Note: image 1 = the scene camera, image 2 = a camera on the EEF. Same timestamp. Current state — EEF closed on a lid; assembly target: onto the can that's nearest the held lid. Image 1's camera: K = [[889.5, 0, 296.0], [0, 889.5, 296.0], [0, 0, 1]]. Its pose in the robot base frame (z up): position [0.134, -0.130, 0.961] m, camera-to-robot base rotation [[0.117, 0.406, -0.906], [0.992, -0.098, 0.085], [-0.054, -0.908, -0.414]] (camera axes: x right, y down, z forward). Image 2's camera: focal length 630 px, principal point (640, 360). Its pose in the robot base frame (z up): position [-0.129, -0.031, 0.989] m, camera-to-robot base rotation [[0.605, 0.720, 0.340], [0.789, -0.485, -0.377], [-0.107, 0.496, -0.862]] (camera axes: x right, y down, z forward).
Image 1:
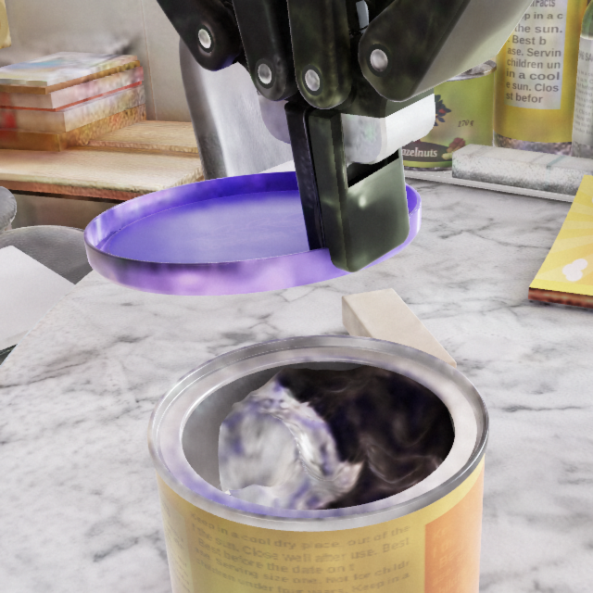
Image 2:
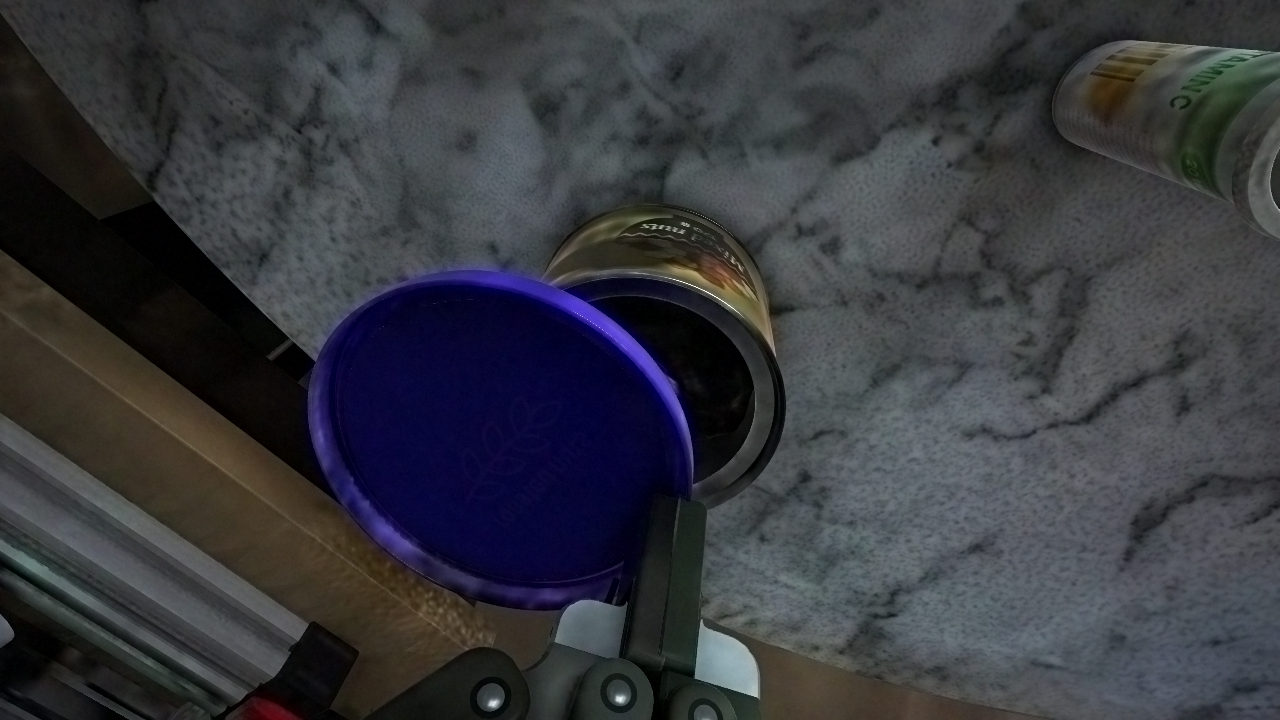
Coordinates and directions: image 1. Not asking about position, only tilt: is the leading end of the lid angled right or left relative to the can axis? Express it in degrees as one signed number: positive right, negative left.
+2.3
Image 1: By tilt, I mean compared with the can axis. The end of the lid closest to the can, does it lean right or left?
It leans right.
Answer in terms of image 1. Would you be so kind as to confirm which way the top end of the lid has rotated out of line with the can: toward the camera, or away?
Away
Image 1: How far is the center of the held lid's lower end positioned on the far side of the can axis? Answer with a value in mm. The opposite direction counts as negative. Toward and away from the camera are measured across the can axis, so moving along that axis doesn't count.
+25.4
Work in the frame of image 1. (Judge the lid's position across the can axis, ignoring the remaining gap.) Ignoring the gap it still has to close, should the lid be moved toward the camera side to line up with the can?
Yes
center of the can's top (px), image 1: (316, 411)
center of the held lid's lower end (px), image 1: (255, 240)
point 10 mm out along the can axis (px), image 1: (314, 376)
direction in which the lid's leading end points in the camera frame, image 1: [0.10, 0.94, 0.34]
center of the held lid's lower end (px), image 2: (507, 447)
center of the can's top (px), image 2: (633, 412)
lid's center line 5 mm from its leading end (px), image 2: (499, 460)
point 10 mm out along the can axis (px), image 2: (629, 433)
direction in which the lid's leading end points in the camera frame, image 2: [0.18, -0.45, 0.87]
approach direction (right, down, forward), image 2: [0.11, -0.50, 0.86]
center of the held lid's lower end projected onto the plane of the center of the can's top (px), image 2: (546, 364)
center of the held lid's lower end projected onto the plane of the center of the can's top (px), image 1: (265, 366)
